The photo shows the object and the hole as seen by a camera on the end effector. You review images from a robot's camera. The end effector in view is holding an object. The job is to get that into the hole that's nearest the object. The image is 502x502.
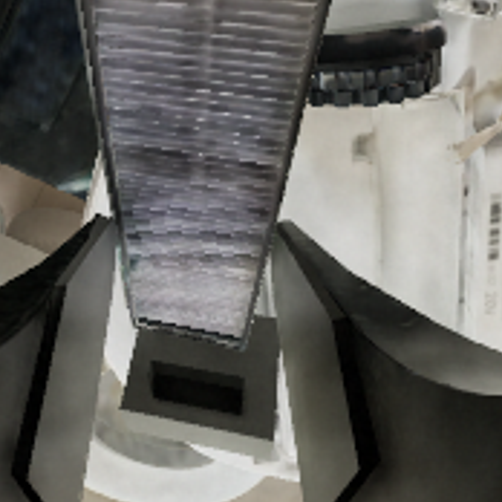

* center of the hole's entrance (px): (194, 386)
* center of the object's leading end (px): (184, 321)
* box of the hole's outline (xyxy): [148, 361, 243, 414]
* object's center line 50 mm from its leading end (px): (186, 250)

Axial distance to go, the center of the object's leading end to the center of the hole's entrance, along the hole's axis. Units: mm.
Hard to tell from this far: about 97 to 128 mm. A closer look would settle it.
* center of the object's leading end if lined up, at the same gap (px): (184, 295)
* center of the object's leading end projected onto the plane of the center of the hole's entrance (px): (195, 408)

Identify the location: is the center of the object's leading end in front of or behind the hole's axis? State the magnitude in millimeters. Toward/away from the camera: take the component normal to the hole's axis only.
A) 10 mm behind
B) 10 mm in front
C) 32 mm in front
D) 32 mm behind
B

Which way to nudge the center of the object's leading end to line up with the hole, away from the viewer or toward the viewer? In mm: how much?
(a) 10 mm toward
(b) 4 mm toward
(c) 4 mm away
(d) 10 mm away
d

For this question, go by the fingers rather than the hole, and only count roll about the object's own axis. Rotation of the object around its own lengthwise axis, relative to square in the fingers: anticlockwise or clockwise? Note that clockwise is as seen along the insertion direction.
clockwise

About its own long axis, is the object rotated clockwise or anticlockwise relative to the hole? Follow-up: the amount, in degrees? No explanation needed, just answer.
clockwise, 1°

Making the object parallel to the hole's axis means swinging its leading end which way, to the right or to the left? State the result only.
right
